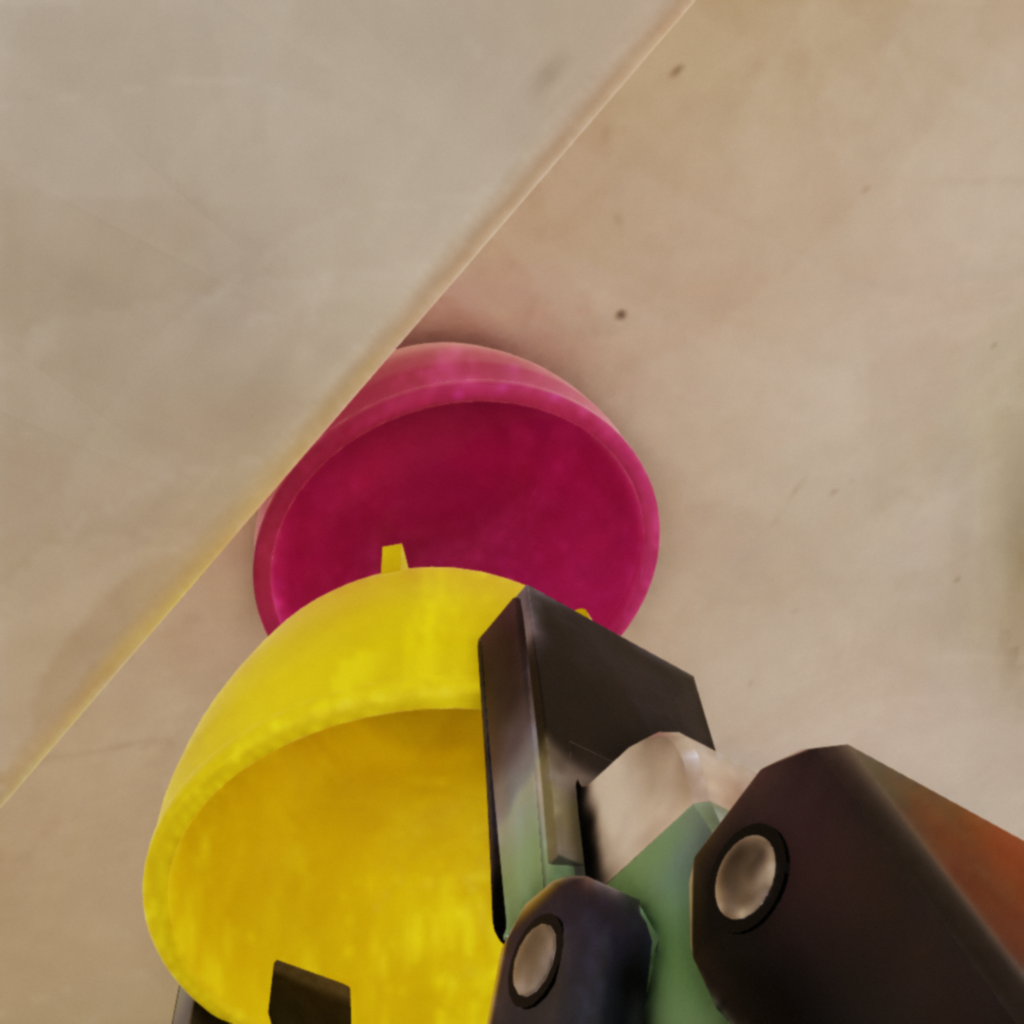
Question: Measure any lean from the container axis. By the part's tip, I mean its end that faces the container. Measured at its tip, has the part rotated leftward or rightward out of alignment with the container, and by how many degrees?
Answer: Rightward, 7°
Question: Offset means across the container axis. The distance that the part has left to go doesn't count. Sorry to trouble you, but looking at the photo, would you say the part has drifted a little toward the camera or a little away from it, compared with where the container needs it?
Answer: toward
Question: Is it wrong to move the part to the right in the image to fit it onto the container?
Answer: No
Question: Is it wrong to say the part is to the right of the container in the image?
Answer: Yes
